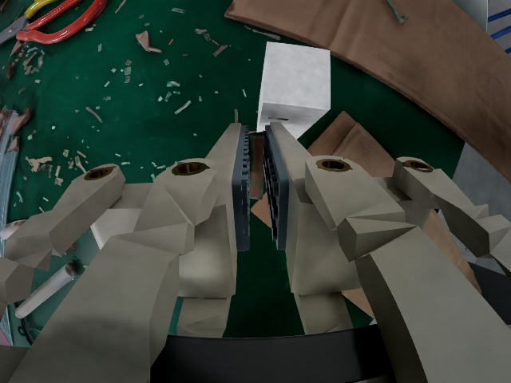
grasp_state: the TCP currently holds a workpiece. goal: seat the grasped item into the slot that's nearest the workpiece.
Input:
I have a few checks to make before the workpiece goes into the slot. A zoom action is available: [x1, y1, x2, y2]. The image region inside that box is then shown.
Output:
[210, 90, 330, 210]
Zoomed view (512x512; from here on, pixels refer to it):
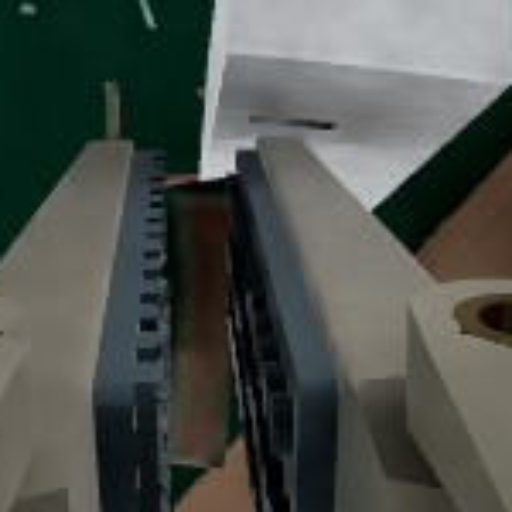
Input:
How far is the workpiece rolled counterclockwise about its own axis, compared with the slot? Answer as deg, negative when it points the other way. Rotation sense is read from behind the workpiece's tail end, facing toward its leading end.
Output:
16
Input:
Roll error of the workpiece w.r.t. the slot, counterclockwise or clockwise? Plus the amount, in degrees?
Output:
16 deg counterclockwise
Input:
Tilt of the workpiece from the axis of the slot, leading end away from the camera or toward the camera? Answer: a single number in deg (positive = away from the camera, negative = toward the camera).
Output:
0
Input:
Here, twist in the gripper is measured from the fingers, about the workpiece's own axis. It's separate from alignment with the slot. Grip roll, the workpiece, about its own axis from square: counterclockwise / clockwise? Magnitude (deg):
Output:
15 deg counterclockwise
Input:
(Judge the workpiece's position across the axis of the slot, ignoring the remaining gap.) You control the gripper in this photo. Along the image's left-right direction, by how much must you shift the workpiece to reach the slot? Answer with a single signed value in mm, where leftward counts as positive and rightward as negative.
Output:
-8.0 mm
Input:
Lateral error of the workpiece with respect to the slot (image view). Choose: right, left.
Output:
Left
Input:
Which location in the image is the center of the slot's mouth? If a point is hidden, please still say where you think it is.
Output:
[292, 122]
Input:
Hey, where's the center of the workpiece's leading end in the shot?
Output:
[210, 175]
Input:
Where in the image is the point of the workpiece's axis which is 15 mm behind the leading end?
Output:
[198, 320]
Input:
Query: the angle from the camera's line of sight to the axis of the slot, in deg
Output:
75
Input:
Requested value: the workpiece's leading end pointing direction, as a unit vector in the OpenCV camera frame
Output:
[0.08, -1.00, -0.04]
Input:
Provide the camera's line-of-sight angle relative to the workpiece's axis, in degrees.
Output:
78
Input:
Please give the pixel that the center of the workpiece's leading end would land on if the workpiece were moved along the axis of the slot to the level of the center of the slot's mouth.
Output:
[213, 122]
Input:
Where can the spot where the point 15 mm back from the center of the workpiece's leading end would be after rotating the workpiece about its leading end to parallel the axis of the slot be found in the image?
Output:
[199, 320]
